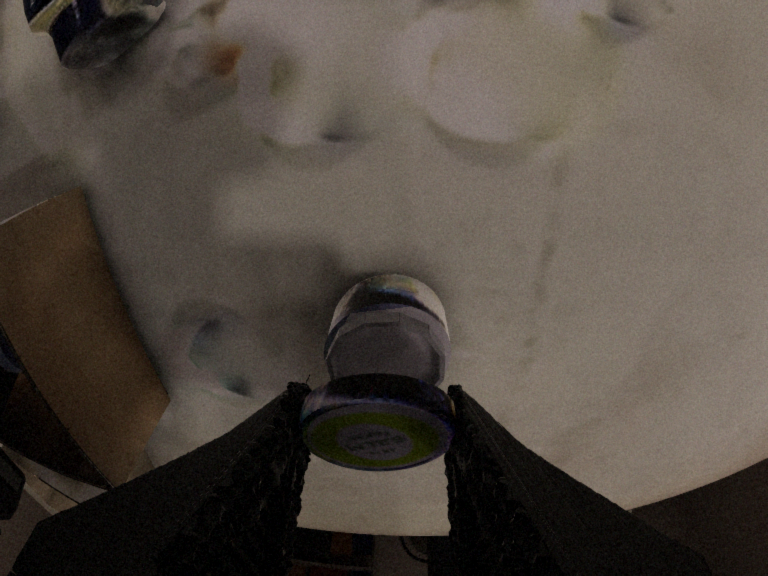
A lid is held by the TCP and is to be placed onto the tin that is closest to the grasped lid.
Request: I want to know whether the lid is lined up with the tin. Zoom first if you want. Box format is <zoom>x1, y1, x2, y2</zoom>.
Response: <zoom>250, 270, 500, 520</zoom>
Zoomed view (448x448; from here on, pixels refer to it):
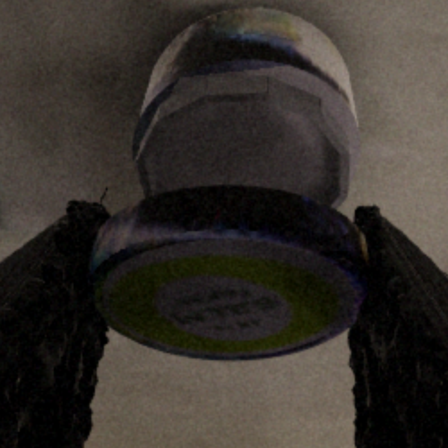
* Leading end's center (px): [227, 268]

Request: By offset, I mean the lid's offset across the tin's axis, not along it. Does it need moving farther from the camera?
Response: No.

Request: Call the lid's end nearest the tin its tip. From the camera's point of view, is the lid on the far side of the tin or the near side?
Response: The far side
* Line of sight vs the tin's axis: 43 degrees
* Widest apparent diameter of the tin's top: 213 px
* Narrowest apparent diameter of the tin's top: 155 px
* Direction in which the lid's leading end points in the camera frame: [0.02, -0.62, 0.79]
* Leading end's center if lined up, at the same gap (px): [239, 258]
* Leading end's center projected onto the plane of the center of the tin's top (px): [233, 190]
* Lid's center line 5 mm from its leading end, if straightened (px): [225, 295]

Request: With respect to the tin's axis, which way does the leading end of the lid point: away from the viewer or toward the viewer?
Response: Toward

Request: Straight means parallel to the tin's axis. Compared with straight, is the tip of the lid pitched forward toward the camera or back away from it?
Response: The tip is pitched forward toward the camera.
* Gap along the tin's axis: 17.0 mm

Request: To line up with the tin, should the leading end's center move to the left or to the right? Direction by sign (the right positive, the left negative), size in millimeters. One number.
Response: 1.6
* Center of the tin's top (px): [243, 180]
